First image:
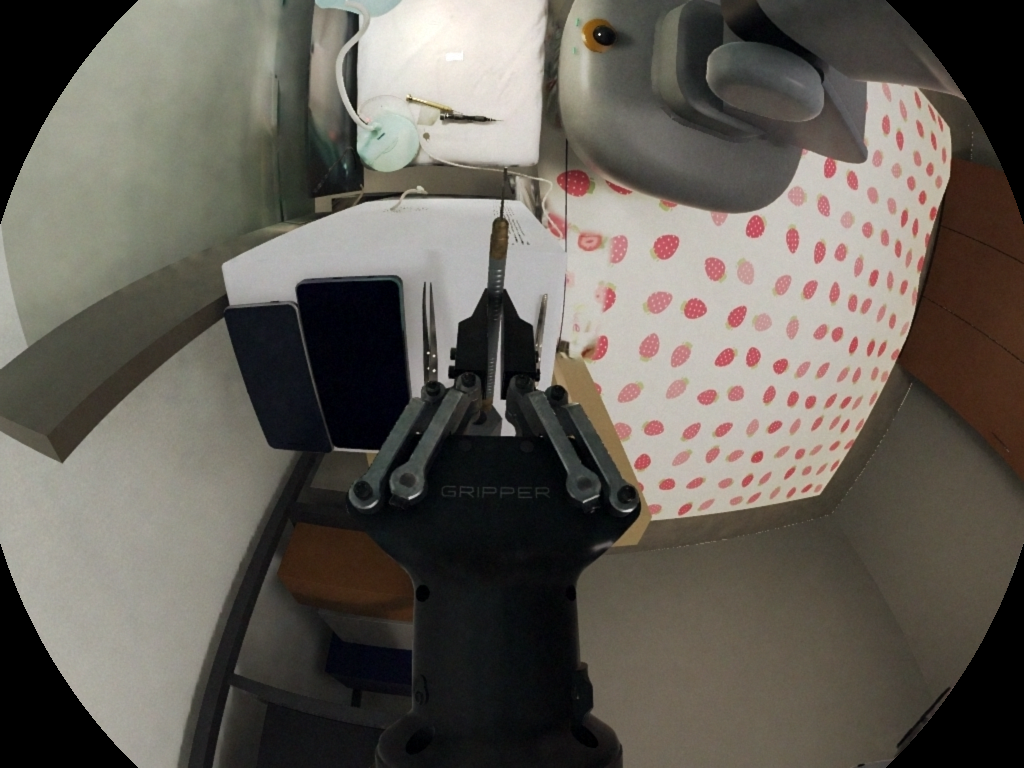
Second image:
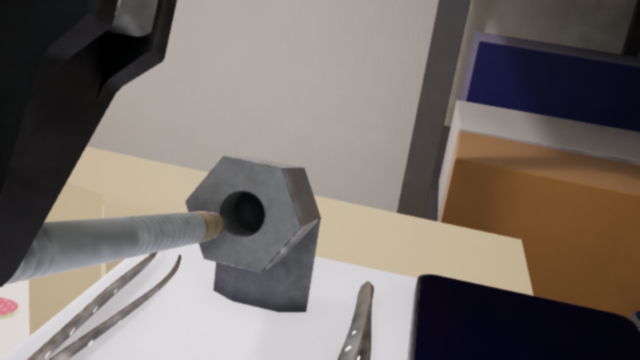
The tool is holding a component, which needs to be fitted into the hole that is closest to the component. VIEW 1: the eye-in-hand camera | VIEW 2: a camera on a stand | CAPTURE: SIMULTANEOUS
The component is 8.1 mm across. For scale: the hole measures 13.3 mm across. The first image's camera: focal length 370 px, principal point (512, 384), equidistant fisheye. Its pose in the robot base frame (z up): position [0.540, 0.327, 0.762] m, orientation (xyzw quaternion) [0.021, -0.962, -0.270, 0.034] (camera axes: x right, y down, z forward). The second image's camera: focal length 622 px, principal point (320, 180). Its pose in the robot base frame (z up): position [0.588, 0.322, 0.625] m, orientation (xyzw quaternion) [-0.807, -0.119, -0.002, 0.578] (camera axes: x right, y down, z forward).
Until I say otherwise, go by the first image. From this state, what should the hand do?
Swing the component's back end 3° further from the camera, pivoting on its leading end. Shift the component 6.2 mm to the left and 4.1 mm nearer to the camera. Then guide it straight in.
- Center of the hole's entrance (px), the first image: (477, 417)
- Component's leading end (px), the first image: (486, 408)
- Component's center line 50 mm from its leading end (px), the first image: (489, 359)
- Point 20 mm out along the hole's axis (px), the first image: (477, 399)
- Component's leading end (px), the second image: (213, 224)
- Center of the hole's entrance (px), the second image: (241, 214)
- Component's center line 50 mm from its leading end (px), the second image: (133, 236)
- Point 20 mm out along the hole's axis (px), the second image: (220, 220)
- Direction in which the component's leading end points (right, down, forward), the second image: [0.15, 0.03, 0.99]
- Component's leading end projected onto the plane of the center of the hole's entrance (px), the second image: (218, 223)
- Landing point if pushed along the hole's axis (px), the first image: (486, 413)
